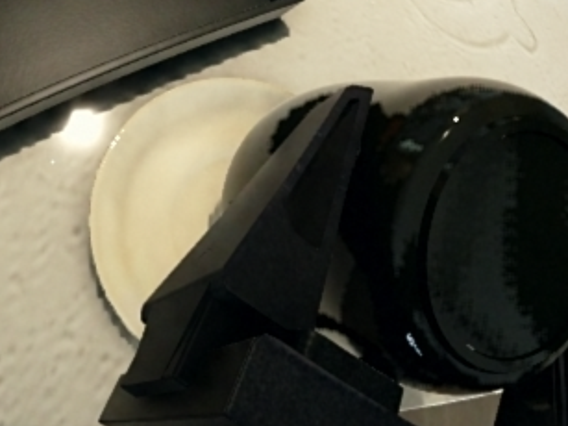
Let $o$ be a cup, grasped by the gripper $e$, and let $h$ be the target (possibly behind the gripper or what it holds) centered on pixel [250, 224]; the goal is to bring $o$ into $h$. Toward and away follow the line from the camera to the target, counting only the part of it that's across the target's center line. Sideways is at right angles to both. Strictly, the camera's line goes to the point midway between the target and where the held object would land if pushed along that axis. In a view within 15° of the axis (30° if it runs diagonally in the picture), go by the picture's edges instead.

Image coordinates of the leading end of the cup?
[341, 212]
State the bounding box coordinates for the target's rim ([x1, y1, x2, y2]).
[99, 85, 377, 374]
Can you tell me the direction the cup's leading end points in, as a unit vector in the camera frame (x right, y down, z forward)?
[-0.50, 0.00, 0.87]
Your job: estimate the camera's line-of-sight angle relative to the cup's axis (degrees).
27
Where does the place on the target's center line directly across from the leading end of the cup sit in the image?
[267, 213]
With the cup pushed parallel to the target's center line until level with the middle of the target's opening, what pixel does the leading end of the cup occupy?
[319, 222]
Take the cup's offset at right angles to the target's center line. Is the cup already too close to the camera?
No
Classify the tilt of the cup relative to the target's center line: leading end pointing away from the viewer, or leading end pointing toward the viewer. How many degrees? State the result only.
10 degrees away
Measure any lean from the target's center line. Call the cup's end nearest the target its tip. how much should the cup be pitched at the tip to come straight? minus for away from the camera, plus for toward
+10°
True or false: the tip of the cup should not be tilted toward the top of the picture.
True
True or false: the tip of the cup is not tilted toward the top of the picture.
False
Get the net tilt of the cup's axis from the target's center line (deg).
18
